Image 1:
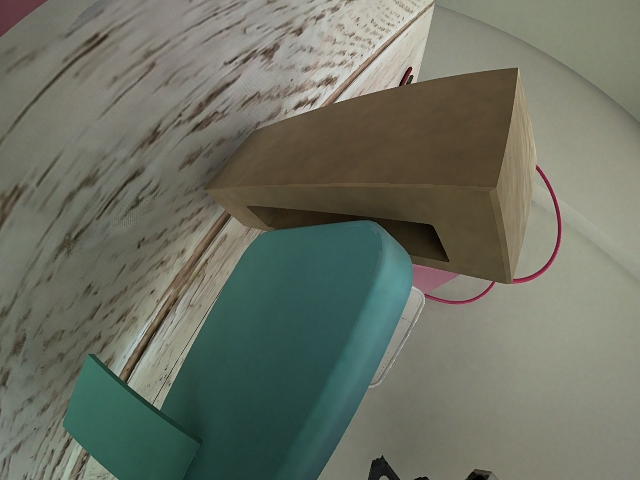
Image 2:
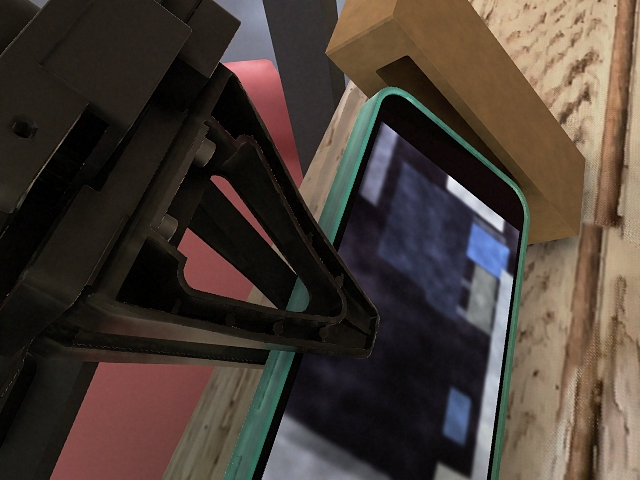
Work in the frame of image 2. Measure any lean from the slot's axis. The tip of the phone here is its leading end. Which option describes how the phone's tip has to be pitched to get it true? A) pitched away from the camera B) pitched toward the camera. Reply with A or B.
B
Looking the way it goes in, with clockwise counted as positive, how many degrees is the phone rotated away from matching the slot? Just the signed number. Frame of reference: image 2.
-11
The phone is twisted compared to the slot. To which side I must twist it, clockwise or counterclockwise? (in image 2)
Clockwise
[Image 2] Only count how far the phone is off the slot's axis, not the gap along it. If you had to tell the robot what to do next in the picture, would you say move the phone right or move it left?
I'd say move it right.
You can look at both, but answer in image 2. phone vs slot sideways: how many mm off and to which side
0.7 mm, left
